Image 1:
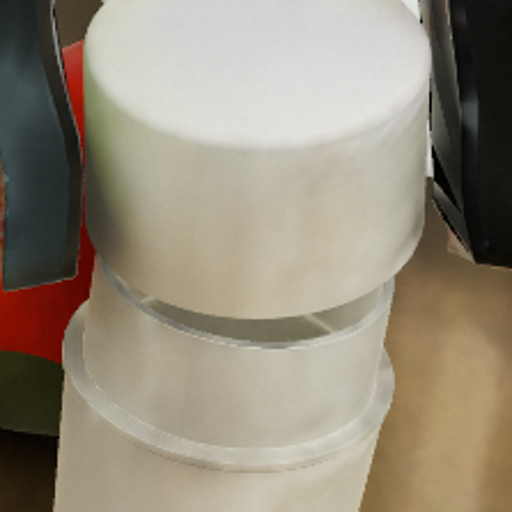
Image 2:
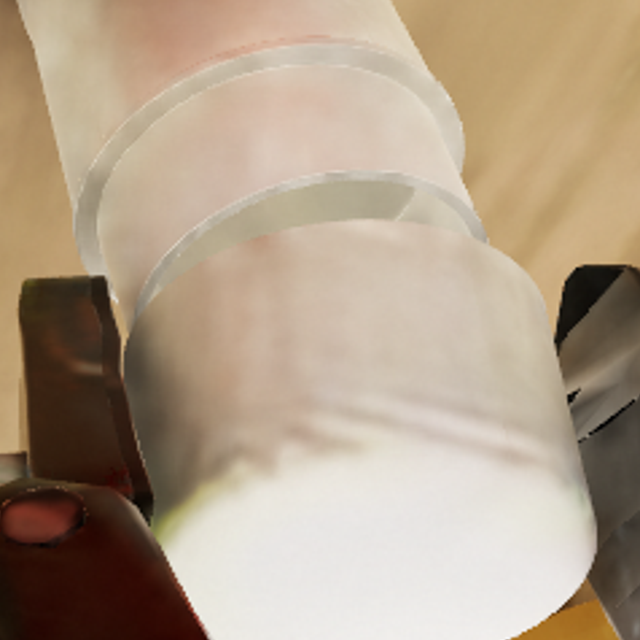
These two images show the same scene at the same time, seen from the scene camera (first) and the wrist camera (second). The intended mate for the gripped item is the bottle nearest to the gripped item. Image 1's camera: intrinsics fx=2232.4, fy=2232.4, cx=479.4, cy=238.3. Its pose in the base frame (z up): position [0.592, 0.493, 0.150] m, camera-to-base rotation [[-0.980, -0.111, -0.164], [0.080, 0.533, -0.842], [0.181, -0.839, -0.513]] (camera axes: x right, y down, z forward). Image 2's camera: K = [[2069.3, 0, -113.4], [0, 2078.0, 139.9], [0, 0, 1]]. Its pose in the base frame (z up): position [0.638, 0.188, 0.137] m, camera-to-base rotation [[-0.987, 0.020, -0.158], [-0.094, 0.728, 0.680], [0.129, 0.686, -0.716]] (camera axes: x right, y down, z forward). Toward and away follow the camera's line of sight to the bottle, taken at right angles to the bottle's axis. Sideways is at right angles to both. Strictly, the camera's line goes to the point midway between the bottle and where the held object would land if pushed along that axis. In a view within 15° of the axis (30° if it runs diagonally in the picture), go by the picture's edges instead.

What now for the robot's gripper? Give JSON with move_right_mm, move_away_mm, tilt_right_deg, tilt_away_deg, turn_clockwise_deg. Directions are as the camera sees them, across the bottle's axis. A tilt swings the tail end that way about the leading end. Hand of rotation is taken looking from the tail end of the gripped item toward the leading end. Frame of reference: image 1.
{"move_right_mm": -0.1, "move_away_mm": -0.4, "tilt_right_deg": 6, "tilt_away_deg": 6, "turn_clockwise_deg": 0}
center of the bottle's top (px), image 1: (247, 258)
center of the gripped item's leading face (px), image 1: (255, 210)
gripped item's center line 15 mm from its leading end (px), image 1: (257, 81)
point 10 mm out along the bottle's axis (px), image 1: (260, 171)
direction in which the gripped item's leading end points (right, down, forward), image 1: [-0.07, 0.79, 0.61]
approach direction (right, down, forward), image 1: [-0.18, 0.84, 0.51]
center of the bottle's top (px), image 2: (310, 305)
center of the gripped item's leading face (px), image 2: (332, 352)
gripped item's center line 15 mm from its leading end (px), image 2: (361, 520)
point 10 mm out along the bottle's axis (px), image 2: (346, 402)
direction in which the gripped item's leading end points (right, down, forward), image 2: [0.00, -0.75, 0.66]
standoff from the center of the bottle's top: 5.3 mm
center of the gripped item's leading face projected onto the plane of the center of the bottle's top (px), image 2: (313, 301)
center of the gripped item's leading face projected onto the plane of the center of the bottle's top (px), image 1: (248, 256)
